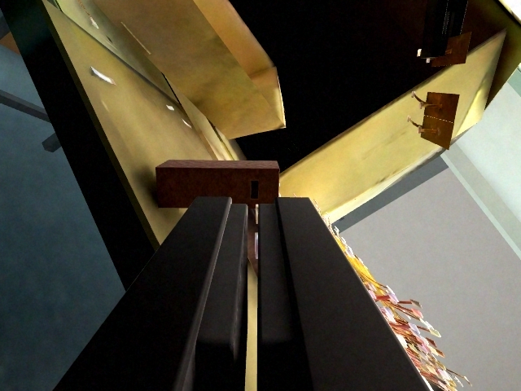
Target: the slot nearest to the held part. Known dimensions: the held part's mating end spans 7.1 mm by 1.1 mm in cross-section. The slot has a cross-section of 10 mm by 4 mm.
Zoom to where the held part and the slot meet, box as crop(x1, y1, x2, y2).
crop(220, 160, 320, 260)
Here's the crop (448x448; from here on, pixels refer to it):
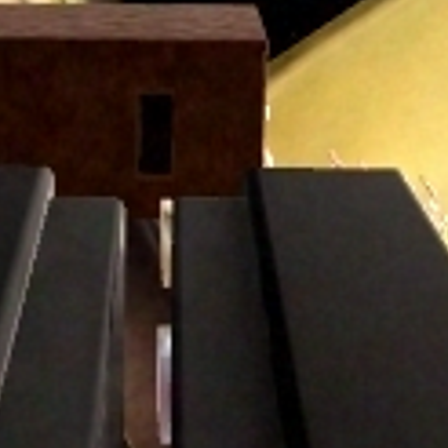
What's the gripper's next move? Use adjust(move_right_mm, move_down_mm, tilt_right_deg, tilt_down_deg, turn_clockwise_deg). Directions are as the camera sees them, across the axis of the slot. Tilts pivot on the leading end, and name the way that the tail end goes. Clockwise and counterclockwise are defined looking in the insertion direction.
adjust(-1.7, -1.6, -1, 0, 1)
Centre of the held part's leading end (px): (166, 232)
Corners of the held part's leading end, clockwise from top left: (161, 198), (171, 198), (171, 265), (161, 266)
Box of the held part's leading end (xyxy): [161, 198, 171, 266]
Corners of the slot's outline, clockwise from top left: (138, 94), (171, 94), (170, 173), (138, 173)
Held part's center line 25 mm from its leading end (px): (169, 321)
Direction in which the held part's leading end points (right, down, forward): [-0.02, -0.25, 0.97]
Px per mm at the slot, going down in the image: 7.9
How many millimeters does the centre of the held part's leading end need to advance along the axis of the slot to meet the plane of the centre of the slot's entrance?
Hard to tell from nearly end-on: probably 32 to 51 mm. A side view would settle it.
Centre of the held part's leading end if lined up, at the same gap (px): (149, 217)
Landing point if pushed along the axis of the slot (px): (169, 146)
